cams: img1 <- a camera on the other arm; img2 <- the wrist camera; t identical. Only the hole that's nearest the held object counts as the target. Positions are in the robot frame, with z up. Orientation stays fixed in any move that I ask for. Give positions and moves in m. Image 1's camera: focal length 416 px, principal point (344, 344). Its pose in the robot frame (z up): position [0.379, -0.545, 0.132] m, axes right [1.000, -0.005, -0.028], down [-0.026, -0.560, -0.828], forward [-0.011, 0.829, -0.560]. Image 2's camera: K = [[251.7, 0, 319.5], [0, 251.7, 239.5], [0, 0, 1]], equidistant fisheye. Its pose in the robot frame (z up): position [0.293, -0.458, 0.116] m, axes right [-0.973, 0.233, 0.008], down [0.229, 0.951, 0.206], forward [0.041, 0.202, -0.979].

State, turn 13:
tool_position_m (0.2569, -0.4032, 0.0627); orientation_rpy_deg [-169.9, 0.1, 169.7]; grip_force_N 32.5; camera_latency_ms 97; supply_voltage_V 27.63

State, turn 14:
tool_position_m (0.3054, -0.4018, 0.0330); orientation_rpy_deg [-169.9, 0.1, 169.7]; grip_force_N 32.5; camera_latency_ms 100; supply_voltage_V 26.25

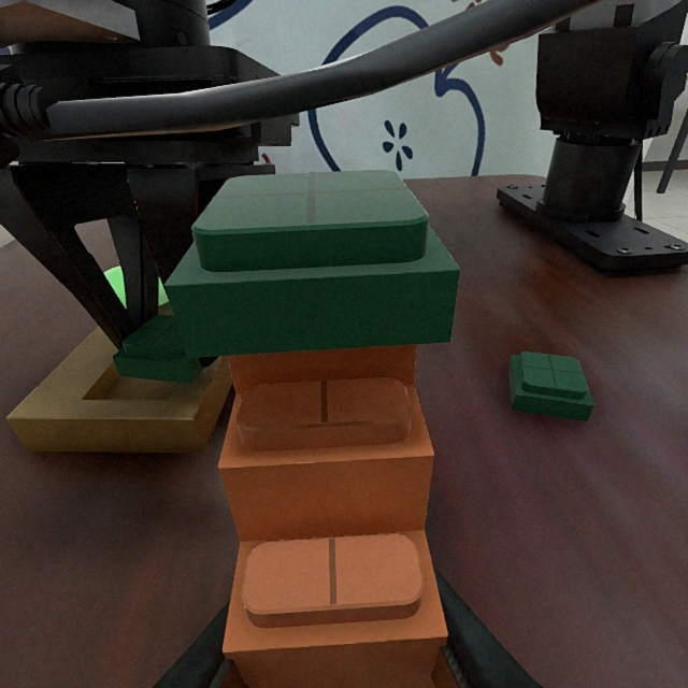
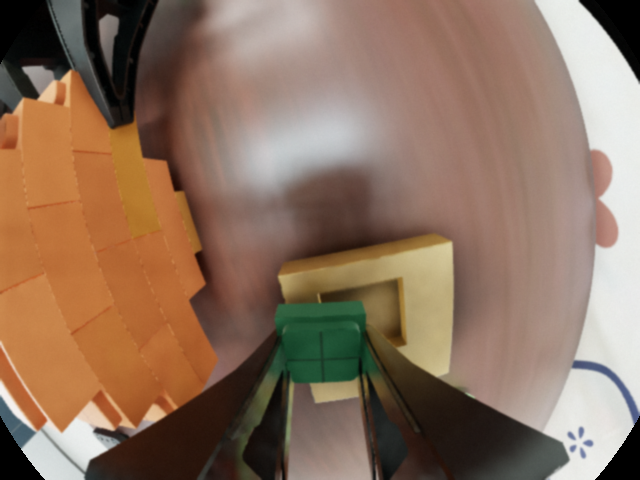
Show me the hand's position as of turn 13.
(0.2569, -0.4032, 0.0627)
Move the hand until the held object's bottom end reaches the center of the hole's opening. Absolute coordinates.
(0.2863, -0.3967, 0.0222)
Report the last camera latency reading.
100 ms
